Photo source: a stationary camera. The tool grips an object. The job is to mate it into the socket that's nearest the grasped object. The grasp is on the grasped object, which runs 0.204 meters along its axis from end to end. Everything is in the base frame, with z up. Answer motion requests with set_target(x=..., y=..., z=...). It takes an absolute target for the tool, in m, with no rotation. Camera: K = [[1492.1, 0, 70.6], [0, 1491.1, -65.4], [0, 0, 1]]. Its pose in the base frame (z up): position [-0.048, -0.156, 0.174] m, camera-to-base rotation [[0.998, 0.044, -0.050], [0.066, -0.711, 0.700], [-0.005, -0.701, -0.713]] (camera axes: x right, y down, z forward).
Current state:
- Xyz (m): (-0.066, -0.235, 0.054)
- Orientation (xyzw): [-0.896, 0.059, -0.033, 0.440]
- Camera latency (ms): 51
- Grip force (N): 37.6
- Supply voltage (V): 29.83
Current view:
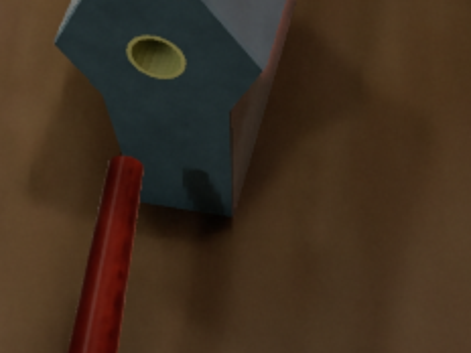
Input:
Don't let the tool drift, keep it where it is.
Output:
set_target(x=-0.066, y=-0.235, z=0.054)
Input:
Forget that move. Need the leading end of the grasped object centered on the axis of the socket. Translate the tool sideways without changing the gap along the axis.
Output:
set_target(x=-0.066, y=-0.235, z=0.058)
